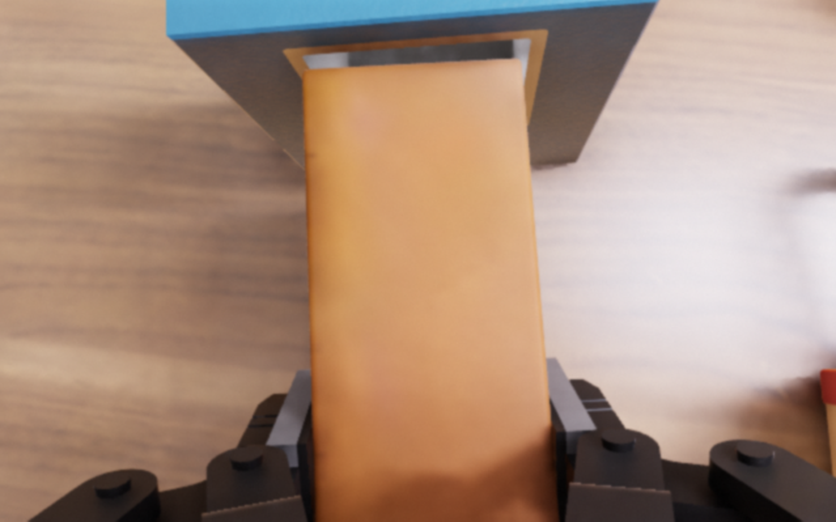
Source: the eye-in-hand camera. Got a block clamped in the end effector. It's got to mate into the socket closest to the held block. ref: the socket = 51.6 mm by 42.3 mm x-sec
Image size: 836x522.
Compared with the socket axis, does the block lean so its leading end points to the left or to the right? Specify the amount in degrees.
Left, 0.7 degrees
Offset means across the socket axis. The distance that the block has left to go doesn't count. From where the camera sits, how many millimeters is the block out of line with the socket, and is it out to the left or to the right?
2.9 mm, to the left
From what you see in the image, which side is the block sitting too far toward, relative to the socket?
The left
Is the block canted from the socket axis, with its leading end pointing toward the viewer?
No
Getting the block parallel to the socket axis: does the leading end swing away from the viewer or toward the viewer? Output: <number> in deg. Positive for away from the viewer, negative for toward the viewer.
-3.0
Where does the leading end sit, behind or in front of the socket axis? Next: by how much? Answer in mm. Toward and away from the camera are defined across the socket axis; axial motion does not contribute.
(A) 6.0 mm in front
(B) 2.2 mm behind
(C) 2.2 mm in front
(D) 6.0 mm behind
C
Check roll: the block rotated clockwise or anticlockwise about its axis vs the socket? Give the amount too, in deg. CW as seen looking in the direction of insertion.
Clockwise, 5.0 degrees
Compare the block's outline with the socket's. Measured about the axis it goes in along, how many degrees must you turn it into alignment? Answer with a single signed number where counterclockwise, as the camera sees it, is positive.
+5.0 degrees
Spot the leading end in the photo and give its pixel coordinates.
(412,111)
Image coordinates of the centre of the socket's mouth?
(425,94)
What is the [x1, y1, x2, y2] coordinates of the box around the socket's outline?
[301, 38, 531, 133]
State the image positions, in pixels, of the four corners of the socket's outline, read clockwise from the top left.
(301,55), (531,38), (518,122), (350,133)
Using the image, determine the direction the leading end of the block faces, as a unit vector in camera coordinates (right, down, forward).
[-0.05, -0.98, 0.17]
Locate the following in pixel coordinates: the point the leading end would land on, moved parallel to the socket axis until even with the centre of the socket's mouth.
(412,91)
